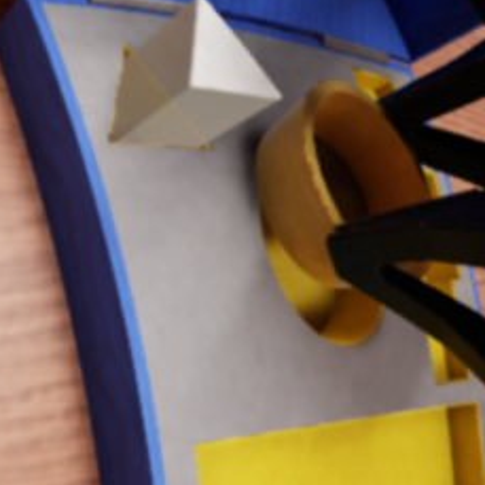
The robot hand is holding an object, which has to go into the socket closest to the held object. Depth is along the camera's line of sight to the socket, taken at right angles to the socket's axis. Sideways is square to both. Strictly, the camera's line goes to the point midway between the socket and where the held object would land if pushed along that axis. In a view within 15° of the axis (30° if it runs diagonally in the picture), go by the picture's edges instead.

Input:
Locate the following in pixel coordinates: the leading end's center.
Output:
(315, 205)
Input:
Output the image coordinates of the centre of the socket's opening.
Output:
(328, 246)
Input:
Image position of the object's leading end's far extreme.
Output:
(357, 191)
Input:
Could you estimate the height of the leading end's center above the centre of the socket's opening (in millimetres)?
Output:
3.1
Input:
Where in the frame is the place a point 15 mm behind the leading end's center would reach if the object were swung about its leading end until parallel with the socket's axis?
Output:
(350, 191)
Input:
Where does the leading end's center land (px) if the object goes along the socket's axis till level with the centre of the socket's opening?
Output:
(308, 208)
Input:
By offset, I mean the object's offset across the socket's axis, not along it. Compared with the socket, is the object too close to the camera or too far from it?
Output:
Too close
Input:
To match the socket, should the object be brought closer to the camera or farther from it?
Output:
Farther
